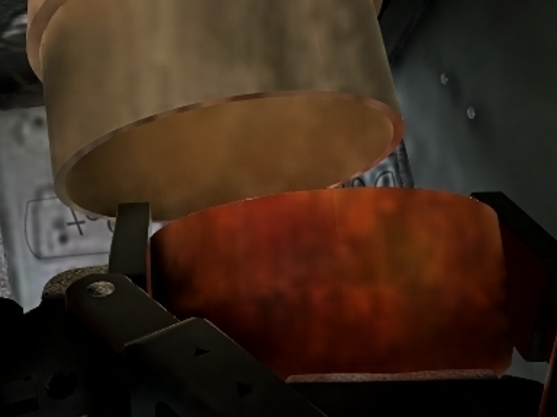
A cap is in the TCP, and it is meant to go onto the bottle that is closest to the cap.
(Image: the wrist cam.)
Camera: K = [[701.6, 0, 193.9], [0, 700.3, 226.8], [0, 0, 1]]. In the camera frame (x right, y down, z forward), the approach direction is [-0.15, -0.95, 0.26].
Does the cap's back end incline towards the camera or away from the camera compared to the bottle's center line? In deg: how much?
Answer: 1.3 deg towards
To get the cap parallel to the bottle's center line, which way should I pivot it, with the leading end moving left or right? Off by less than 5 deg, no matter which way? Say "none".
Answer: left
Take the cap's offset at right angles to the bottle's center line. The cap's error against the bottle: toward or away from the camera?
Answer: Away
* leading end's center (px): [315, 240]
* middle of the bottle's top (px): [228, 171]
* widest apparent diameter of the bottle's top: 354 px
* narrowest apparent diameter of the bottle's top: 118 px
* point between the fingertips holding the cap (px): [302, 222]
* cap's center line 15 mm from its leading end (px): [320, 307]
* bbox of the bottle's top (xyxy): [54, 92, 404, 223]
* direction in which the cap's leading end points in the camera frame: [-0.04, -0.96, 0.27]
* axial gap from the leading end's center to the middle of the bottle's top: 12.4 mm
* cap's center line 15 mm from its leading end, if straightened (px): [328, 306]
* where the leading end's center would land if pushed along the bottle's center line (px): [304, 188]
